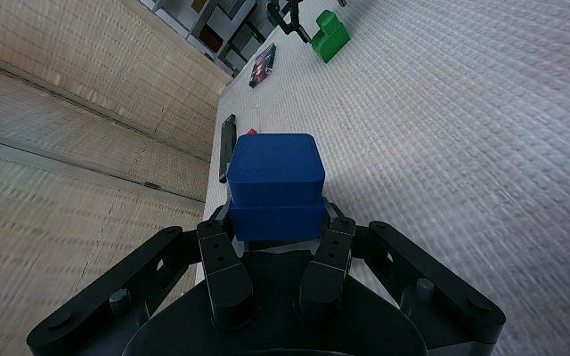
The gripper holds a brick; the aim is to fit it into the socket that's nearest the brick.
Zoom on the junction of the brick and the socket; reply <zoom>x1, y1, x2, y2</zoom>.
<zoom>180, 110, 380, 310</zoom>
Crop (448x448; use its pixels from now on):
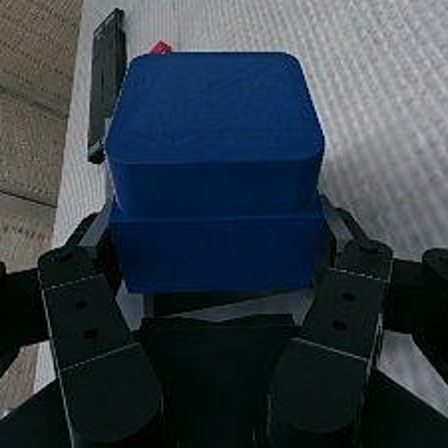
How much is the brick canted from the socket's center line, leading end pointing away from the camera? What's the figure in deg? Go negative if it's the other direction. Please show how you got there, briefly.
Leading end at (218, 220)
50 mm back along its center line: (215, 119)
If it were straight, that would be at (216, 136)
The difference has a component of 18.5 px away from the camera
At about 2.3 px/mm, that's 18.5 / 2.3 = 8.0 mm
Its rear end leans asin(8.0 / 50) = 9° that way, so its leading end points towards the camera
Answer: -9
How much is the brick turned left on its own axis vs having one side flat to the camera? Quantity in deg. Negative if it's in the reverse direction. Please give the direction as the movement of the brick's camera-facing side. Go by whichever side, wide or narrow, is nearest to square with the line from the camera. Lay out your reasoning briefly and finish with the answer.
Across its leading end, its midline runs from (139, 222) to (296, 218)
Square to the camera, that would run from (139, 223) to (296, 217)
So it's rolled about 1° left
Answer: 1
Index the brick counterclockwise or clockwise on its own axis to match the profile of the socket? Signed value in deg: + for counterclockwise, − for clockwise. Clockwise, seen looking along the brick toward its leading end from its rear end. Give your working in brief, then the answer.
Across its leading end, its midline runs from (139, 222) to (296, 218)
Matched to the socket, that would run from (138, 232) to (293, 209)
So it's rolled about 9° clockwise
Answer: 9
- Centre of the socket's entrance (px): (217, 228)
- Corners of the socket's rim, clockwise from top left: (136, 178), (272, 159), (314, 288), (144, 320)
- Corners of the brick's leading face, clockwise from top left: (148, 168), (285, 165), (309, 288), (127, 294)
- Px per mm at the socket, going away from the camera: 2.1
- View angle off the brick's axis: 40 degrees
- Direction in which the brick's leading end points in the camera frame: [-0.01, 0.76, 0.65]
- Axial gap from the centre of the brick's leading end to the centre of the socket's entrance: 7.8 mm
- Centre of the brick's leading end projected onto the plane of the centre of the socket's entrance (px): (218, 230)
